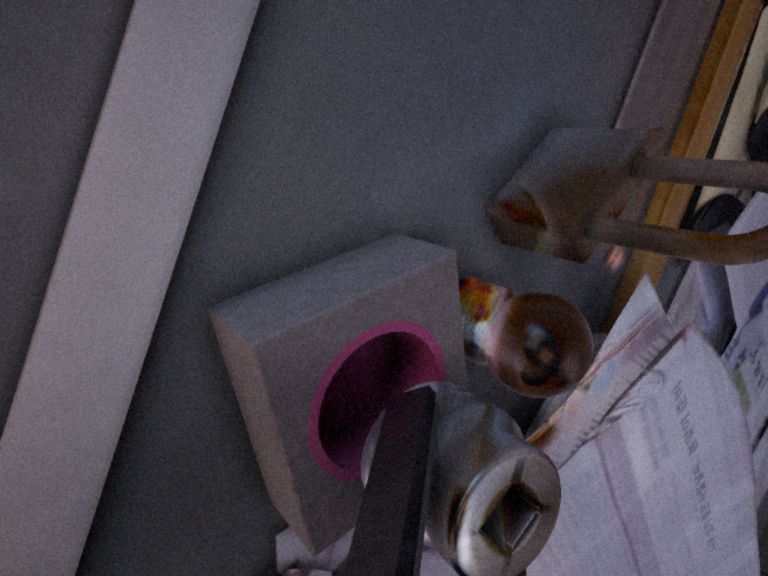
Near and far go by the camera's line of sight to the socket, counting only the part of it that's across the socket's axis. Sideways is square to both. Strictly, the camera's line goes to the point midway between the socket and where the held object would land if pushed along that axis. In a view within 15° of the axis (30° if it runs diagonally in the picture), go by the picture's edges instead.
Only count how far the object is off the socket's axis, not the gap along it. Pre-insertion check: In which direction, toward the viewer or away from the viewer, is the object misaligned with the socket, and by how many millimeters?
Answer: Away from the viewer, 16 mm
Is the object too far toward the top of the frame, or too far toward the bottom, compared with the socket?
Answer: Too far toward the bottom
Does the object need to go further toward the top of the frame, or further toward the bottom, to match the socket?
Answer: Further toward the top
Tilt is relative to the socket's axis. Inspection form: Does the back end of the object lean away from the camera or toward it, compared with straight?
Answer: The back end leans 10.8° toward the camera.
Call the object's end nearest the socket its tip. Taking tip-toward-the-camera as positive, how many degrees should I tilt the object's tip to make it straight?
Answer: 10.8 degrees
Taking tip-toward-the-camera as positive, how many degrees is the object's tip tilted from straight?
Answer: -10.8 degrees
